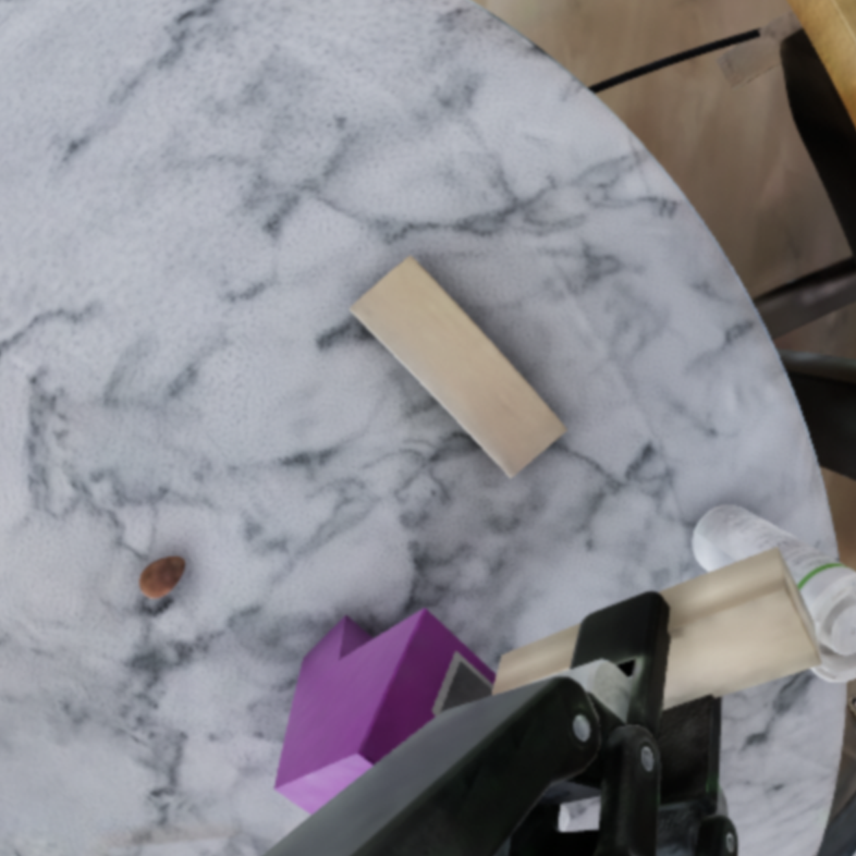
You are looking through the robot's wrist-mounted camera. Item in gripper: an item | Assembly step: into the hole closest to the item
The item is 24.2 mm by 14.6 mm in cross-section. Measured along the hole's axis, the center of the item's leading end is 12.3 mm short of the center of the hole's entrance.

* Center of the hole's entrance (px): (486, 716)
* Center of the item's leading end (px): (524, 703)
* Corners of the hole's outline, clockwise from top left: (460, 660), (526, 720), (512, 772), (440, 712)
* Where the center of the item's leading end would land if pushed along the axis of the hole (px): (490, 715)

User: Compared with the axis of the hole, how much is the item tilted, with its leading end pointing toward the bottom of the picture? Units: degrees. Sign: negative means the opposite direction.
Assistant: -1

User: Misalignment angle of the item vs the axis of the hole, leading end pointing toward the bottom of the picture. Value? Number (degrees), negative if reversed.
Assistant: -1

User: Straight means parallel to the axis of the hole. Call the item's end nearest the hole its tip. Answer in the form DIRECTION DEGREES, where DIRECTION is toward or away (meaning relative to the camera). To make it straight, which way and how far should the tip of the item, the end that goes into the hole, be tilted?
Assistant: away 4

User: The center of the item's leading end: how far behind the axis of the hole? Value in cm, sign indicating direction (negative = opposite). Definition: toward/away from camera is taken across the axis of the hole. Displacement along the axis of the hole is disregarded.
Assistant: 0.20
